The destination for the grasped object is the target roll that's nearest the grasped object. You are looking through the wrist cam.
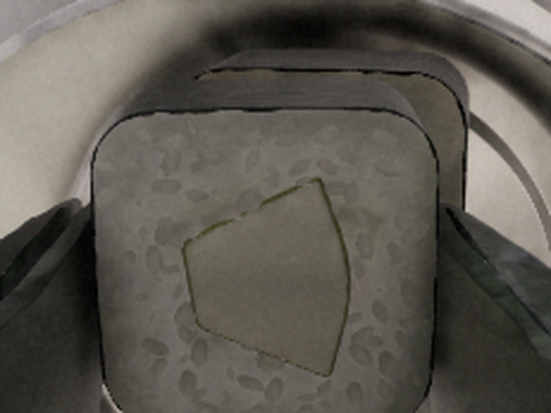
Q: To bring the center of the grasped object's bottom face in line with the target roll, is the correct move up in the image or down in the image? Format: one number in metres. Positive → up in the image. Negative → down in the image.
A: 0.000

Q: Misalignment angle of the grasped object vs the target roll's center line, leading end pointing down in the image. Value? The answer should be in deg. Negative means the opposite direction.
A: -1

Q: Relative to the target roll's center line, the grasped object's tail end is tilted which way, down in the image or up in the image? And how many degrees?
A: 1° down

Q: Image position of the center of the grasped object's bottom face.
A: (267, 223)

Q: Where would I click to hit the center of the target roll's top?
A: (312, 216)

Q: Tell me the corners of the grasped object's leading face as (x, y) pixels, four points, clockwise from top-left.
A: (114, 78), (420, 74), (412, 359), (129, 358)

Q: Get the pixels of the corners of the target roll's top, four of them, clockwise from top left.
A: (168, 66), (470, 71), (455, 363), (175, 342)

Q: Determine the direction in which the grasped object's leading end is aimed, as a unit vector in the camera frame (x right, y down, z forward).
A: [0.06, -0.29, 0.96]

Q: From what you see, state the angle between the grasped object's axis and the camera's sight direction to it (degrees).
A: 17

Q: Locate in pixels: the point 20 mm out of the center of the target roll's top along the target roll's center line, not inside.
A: (289, 257)

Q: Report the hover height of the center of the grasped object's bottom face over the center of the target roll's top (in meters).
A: 0.006

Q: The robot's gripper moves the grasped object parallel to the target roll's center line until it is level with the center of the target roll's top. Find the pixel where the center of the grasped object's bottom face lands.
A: (276, 211)

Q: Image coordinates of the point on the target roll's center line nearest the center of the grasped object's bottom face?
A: (305, 228)
